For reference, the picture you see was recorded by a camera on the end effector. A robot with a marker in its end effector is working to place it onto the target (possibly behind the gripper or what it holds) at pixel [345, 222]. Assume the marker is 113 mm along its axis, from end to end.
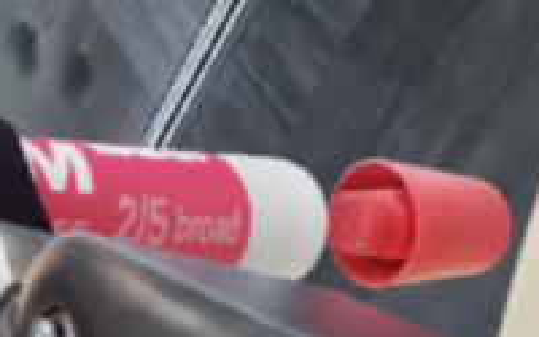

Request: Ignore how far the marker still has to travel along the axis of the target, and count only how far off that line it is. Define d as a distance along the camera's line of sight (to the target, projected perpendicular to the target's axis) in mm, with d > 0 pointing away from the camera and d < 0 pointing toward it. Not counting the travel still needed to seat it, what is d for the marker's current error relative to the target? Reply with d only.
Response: 3.4
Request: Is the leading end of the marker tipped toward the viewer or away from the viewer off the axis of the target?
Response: Away
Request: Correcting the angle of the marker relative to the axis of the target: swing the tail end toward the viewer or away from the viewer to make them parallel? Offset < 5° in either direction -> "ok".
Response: Away
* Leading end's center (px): (277, 223)
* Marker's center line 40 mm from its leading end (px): (79, 214)
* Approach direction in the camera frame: [0.79, 0.04, 0.61]
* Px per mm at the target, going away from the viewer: 4.9
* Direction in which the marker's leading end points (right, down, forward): [0.66, 0.04, 0.75]
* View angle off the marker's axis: 37°
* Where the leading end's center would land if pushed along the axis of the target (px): (328, 224)
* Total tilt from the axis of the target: 11°
